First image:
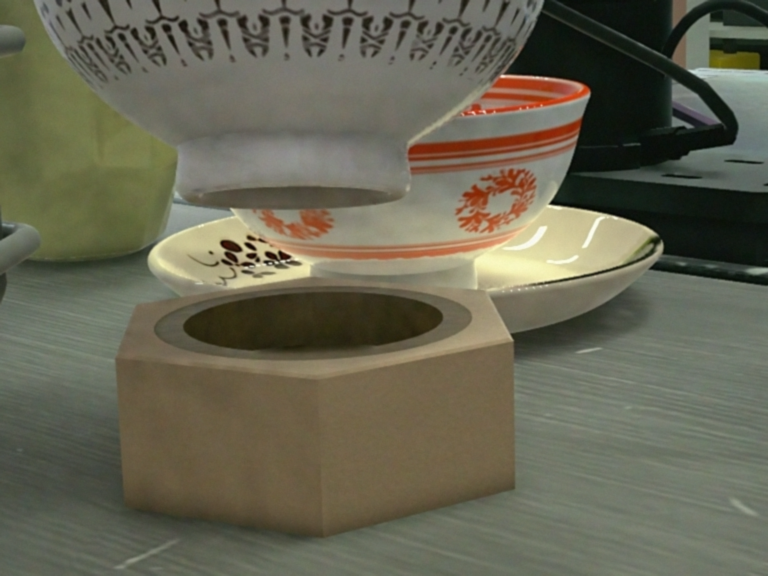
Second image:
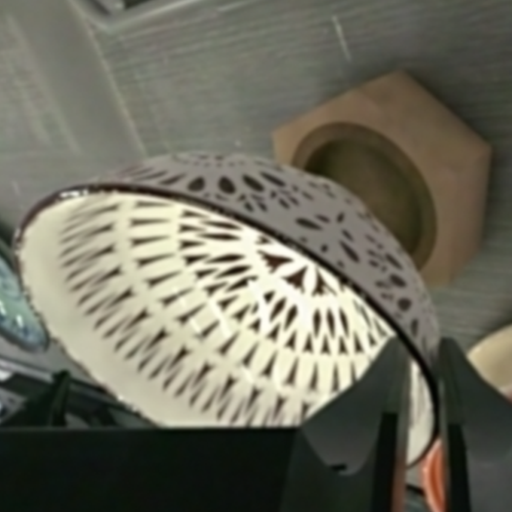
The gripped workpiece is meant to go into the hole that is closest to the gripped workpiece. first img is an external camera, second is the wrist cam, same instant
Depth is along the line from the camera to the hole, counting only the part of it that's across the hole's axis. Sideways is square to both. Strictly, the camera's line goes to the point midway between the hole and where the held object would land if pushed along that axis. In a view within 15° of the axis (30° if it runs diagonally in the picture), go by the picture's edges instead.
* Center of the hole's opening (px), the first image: (313, 319)
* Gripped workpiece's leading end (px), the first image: (293, 198)
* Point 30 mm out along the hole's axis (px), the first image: (308, 179)
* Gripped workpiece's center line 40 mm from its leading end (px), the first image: (291, 8)
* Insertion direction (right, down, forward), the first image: [0.03, 0.98, 0.21]
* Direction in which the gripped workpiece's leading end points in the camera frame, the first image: [0.01, 1.00, -0.06]
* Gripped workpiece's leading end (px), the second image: (318, 231)
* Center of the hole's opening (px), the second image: (359, 208)
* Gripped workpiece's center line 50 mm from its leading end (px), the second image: (246, 341)
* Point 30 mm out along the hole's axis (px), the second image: (310, 243)
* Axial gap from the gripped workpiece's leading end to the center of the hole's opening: 26 mm
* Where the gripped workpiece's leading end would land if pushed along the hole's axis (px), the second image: (360, 201)
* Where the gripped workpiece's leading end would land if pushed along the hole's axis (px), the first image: (298, 321)
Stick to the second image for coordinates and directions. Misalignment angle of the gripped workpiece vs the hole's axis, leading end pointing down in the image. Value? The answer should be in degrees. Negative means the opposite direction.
-15
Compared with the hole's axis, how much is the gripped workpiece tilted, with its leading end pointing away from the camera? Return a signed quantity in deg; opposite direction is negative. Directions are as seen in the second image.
3
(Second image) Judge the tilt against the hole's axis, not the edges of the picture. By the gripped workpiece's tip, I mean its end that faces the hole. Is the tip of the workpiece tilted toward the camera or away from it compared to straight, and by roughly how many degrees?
Away from the camera, 3°
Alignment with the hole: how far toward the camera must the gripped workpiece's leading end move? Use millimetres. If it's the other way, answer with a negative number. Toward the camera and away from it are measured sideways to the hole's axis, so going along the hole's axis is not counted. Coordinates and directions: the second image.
-3
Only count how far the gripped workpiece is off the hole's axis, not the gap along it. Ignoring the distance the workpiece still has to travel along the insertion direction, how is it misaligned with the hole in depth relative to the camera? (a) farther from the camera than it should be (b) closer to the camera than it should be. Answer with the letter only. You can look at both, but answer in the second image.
b
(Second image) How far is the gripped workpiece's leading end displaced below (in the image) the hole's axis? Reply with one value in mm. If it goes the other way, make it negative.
-2
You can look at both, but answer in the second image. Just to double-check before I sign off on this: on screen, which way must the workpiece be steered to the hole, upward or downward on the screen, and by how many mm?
Downward, 2 mm
